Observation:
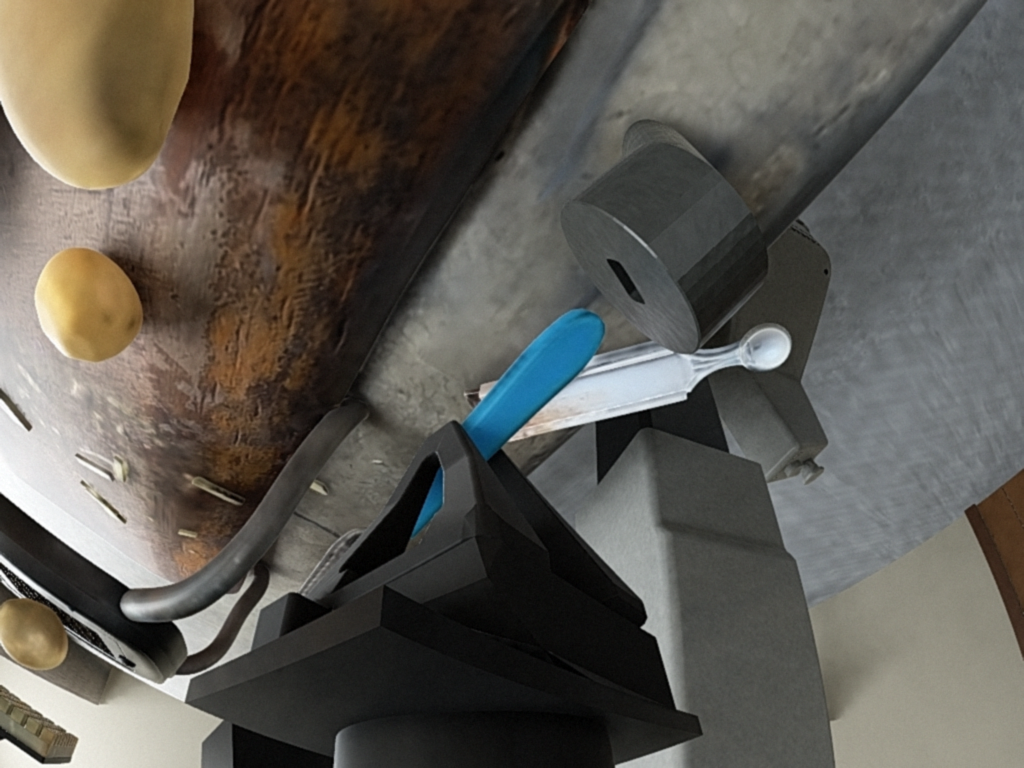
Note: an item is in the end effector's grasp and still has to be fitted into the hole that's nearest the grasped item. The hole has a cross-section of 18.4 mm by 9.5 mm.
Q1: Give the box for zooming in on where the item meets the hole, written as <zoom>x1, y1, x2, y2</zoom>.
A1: <zoom>420, 200, 710, 490</zoom>
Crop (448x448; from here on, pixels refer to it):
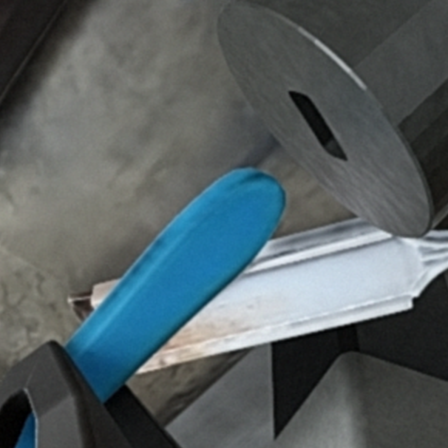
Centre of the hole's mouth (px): (318, 126)
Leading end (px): (272, 178)
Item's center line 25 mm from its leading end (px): (193, 261)
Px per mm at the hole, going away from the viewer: 1.5
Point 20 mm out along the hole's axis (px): (249, 187)
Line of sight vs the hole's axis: 71°
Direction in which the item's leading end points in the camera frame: [0.69, -0.73, 0.02]
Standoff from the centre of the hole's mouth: 13.0 mm
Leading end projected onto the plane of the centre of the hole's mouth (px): (314, 140)

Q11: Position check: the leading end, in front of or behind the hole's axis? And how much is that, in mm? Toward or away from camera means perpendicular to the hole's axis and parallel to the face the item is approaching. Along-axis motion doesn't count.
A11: 8.7 mm behind

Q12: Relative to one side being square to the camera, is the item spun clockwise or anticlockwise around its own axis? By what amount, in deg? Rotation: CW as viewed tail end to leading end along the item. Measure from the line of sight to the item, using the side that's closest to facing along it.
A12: 28° clockwise

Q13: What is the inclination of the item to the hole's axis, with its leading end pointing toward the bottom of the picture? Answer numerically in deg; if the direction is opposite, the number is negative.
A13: -5

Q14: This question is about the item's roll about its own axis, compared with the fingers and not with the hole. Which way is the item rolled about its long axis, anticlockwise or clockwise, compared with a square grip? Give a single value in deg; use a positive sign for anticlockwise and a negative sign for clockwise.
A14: +2

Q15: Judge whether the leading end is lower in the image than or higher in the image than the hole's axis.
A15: Lower

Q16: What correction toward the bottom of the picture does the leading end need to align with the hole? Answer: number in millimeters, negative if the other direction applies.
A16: -1.7

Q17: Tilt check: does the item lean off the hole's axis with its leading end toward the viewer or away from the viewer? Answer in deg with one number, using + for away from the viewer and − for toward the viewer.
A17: 0
